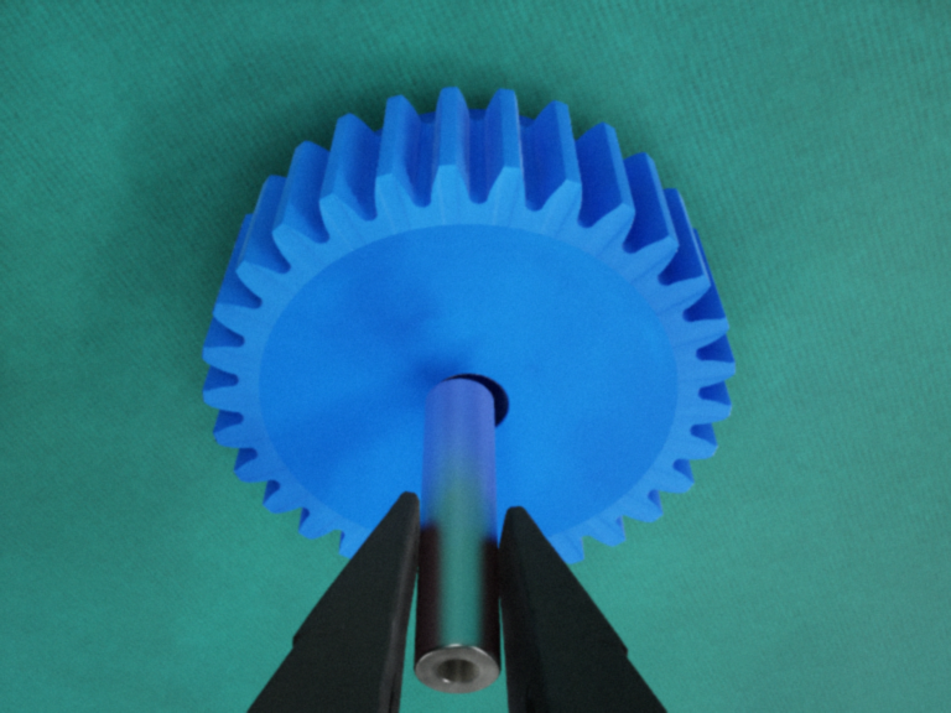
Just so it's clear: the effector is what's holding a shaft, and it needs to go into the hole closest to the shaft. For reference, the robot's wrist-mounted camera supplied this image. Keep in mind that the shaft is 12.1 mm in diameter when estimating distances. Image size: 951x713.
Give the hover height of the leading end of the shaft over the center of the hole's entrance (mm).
6.8
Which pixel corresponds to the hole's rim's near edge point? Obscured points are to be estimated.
[468, 375]
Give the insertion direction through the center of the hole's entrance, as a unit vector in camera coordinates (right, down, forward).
[0.00, -0.60, 0.80]
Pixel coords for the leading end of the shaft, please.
[459, 402]
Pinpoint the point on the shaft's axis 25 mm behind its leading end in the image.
[458, 512]
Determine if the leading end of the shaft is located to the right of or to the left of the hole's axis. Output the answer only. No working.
Left
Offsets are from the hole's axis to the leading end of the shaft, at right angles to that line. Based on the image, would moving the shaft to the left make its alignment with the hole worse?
Yes
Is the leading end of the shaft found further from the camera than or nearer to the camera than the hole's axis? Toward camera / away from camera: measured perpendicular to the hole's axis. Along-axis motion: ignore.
Nearer
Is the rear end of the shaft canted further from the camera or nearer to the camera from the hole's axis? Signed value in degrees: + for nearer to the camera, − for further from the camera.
-4
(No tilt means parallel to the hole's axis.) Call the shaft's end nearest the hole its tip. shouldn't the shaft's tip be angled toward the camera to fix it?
no
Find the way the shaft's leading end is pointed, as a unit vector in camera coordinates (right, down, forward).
[-0.01, -0.66, 0.75]
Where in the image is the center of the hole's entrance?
[468, 405]
